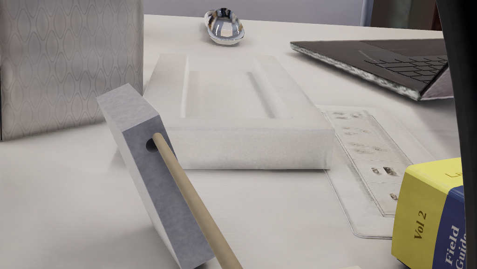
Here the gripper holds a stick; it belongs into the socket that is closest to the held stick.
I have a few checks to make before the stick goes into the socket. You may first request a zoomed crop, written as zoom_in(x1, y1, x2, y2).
zoom_in(120, 80, 220, 180)
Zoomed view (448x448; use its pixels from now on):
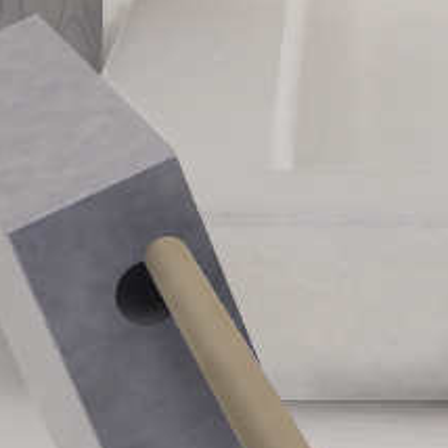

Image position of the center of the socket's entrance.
[149, 292]

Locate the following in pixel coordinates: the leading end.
[165, 254]

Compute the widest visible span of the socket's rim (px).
71

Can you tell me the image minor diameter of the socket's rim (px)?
63

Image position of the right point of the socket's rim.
[183, 287]

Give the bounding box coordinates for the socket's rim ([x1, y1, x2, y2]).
[115, 259, 183, 325]

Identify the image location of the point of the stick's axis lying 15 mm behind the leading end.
[217, 345]

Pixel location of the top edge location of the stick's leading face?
[165, 234]

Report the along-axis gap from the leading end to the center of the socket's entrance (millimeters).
3.0

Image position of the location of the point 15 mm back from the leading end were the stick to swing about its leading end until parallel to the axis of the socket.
[221, 316]

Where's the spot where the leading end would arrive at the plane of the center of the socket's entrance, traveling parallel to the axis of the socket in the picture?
[155, 243]

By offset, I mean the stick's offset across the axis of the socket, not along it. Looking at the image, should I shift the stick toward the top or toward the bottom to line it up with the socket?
Shift it toward the bottom of the image.

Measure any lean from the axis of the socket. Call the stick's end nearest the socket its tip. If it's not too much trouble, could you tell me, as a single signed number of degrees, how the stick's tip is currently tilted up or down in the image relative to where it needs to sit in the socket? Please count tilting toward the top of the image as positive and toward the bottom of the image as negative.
+10°

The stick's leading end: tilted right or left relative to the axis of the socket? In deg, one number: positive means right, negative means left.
1

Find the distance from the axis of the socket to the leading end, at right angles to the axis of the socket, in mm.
4.5
